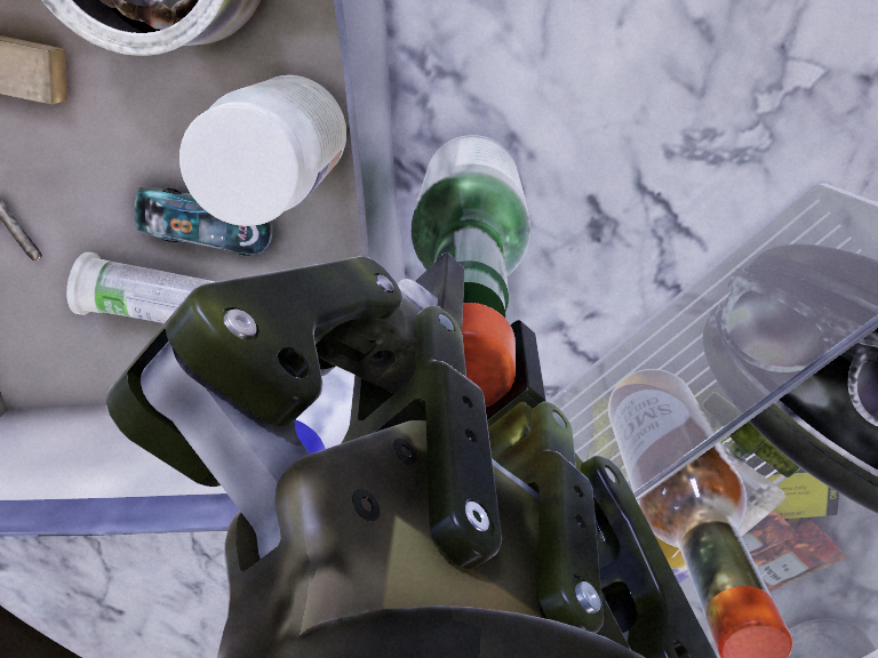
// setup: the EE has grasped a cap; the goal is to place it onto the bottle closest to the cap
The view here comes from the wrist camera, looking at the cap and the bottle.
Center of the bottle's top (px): (467, 317)
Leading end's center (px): (468, 341)
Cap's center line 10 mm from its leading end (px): (466, 362)
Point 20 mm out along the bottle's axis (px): (467, 347)
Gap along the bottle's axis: 16.3 mm
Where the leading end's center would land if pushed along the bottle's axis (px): (469, 317)
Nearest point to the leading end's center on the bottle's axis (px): (467, 341)

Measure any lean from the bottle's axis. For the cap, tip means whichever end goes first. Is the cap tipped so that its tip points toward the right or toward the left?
Its tip points toward the right.

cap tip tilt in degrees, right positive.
2

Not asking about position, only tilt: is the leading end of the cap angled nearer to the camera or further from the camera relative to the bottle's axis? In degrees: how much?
Nearer, 7°

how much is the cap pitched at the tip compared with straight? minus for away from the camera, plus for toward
+7°

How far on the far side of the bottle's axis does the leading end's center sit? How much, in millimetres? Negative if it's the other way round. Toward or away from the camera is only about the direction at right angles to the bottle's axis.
0.1
